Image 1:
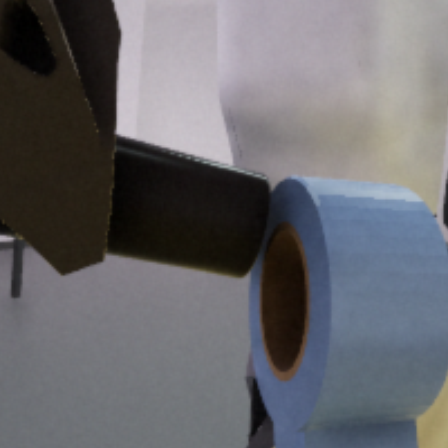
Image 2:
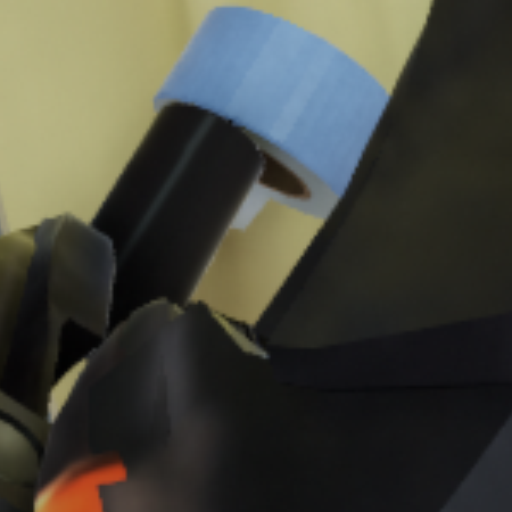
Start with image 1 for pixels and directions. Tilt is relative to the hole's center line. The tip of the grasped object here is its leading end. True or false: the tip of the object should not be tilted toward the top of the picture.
False

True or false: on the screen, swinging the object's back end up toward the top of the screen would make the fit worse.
True

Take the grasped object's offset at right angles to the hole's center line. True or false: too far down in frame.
False

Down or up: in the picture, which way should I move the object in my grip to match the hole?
down

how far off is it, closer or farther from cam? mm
farther, 8.5 mm

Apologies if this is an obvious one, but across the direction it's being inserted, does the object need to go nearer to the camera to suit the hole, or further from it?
nearer
